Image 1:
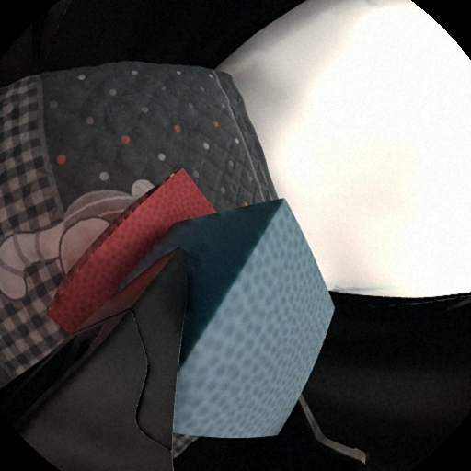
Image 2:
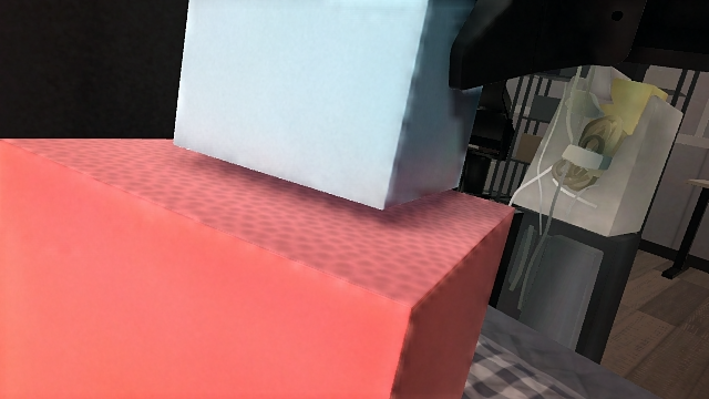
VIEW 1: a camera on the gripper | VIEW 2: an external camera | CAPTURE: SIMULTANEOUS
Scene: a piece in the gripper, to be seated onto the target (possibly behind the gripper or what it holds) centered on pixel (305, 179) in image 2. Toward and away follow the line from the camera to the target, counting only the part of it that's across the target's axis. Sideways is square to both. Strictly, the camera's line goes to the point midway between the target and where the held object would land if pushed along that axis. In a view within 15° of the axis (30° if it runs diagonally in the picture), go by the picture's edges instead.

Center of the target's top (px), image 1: (186, 298)
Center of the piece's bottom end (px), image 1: (177, 307)
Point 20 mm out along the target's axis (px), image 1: (210, 306)
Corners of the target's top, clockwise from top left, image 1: (183, 166), (268, 279), (200, 400), (44, 316)
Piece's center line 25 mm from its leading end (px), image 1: (208, 321)
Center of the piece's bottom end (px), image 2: (330, 169)
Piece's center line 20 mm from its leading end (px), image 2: (344, 97)
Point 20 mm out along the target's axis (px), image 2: (318, 105)
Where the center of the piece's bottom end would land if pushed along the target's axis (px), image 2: (328, 180)
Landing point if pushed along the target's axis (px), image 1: (174, 305)
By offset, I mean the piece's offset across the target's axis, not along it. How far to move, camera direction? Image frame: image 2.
4.5 mm toward the camera.
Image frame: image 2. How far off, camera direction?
4.5 mm too far from the camera.
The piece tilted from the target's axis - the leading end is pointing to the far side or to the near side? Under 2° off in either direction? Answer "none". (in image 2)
none
